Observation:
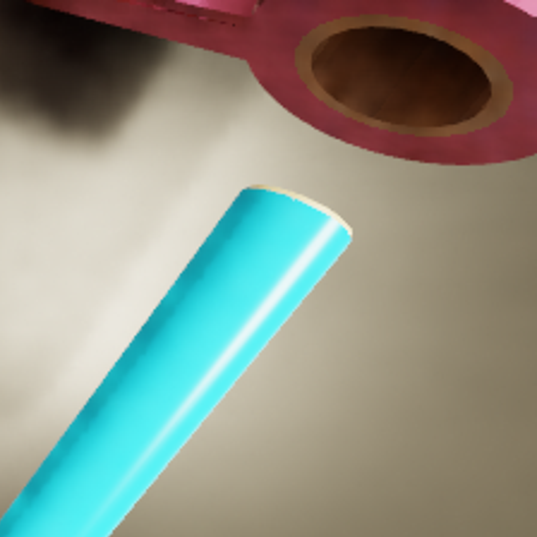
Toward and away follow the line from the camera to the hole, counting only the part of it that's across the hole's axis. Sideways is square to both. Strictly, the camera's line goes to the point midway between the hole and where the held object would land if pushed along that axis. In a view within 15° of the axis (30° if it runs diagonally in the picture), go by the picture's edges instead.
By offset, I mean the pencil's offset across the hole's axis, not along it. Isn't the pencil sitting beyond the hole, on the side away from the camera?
No

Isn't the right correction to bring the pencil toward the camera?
No

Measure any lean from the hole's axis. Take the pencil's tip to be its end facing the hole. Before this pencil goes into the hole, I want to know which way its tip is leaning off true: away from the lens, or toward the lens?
Toward the lens

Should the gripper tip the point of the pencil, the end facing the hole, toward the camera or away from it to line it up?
Away from it

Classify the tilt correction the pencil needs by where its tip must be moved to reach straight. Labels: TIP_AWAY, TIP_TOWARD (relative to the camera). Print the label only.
TIP_AWAY
